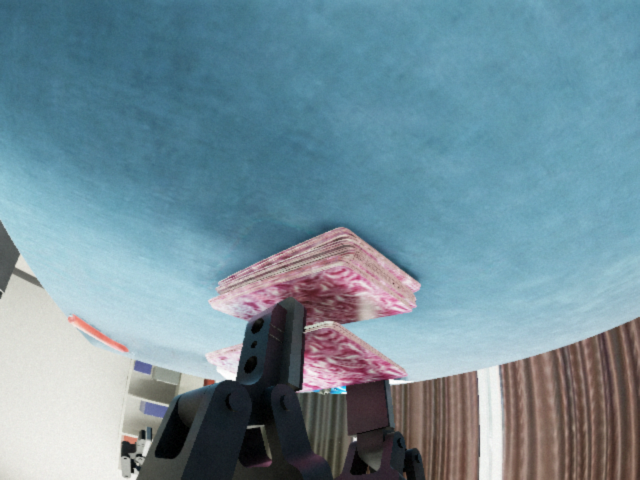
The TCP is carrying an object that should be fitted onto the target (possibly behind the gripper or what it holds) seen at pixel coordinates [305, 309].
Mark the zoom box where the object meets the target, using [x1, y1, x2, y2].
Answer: [160, 120, 520, 480]
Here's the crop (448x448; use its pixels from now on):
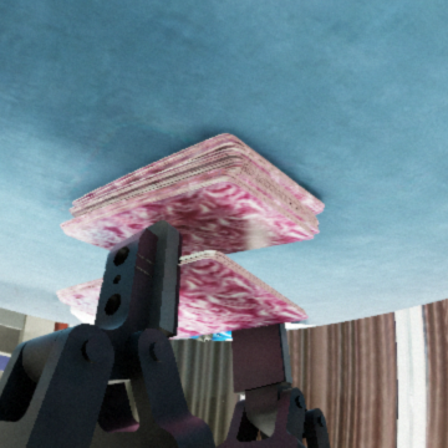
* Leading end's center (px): (176, 304)
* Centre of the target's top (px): (180, 236)
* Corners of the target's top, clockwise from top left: (57, 230), (226, 174), (318, 236), (156, 267)
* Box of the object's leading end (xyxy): [72, 253, 300, 332]
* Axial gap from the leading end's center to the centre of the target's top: 25.2 mm
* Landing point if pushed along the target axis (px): (181, 243)

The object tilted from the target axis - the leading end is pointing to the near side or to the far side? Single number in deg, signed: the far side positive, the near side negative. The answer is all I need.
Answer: 10.7

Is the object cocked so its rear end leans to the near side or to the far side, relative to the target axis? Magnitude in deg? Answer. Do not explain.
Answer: Near side, 10.7°

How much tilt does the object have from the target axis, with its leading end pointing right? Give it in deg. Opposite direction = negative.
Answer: 5.2

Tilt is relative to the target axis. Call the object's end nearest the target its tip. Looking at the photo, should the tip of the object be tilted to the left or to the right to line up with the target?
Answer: To the left.

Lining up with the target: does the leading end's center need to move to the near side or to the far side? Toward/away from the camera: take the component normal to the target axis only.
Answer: Near side

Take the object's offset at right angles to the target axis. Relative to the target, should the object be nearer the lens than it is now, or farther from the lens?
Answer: Nearer

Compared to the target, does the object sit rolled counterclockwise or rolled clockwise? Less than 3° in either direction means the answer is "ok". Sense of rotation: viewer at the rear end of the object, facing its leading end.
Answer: ok

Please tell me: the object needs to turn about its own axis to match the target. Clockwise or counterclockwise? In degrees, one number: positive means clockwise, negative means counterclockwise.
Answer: 1.0
